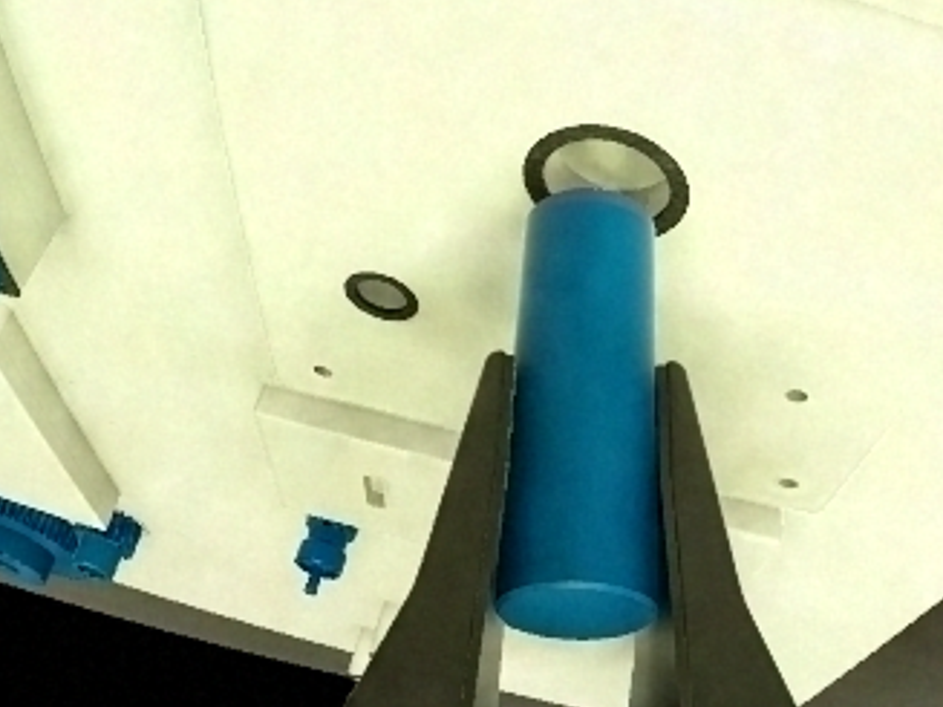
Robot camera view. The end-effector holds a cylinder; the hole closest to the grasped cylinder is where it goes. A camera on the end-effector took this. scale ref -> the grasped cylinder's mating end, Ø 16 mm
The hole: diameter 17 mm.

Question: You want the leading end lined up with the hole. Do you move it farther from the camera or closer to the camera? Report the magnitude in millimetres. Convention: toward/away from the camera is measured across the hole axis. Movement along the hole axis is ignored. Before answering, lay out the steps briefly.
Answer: Leading end at [589, 229], hole at [605, 187]
Gap along the axis ≈ 10.7 mm
Pushed straight in, it lands at [605, 168]
Its miss has a component of 18.3 px closer to the camera
Scale that way ≈ 5.24 px/mm
Offset = 18.3 / 5.24 = 3.5 mm
=> Farther, 3.5 mm
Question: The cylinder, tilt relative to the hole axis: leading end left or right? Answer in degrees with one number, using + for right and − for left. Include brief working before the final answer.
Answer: Leading end at [589, 229]
30 mm back along its center line: [582, 444]
If it were straight, that would be at [534, 440]
The difference has a component of 48.0 px right
At about 9.45 px/mm, that's 48.0 / 9.45 = 5.1 mm
Its rear end leans asin(5.1 / 30) = 10° that way, so its leading end points left
=> -10
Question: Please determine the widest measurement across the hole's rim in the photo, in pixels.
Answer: 130 px
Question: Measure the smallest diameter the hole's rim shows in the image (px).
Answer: 88 px
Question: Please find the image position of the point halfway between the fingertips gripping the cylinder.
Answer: [591, 387]
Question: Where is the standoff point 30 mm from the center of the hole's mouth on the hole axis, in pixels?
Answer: [556, 375]
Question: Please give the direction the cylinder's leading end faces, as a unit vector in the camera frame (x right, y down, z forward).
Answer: [0.02, -0.85, 0.52]
